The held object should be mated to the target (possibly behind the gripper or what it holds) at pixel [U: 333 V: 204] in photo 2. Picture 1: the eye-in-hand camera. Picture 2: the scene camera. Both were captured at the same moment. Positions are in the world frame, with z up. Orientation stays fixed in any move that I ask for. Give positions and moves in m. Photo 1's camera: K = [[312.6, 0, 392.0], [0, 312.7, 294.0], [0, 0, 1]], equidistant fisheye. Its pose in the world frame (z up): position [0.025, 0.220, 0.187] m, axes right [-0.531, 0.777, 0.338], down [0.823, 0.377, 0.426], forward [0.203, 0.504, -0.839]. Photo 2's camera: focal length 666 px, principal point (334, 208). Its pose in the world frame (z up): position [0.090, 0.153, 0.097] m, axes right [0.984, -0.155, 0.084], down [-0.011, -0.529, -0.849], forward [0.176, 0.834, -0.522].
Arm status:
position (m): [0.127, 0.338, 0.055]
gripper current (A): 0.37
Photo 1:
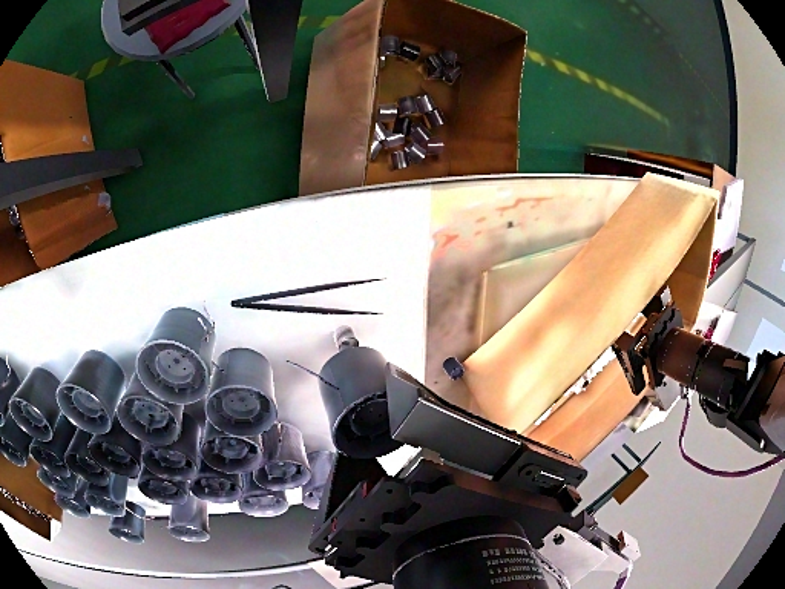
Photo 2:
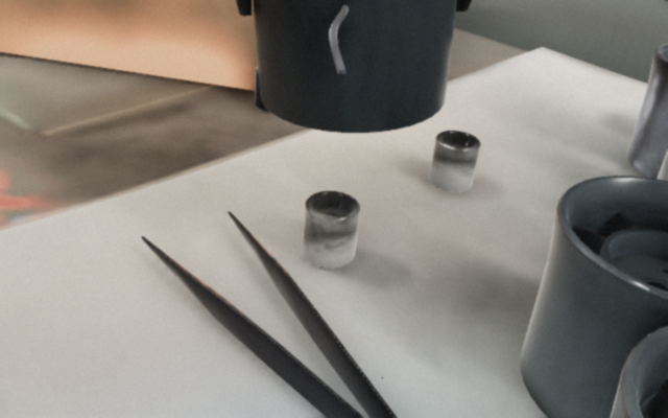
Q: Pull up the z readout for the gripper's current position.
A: 0.055
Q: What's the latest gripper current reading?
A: 0.37 A
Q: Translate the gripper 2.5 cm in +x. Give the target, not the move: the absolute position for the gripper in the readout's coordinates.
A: [0.152, 0.338, 0.055]
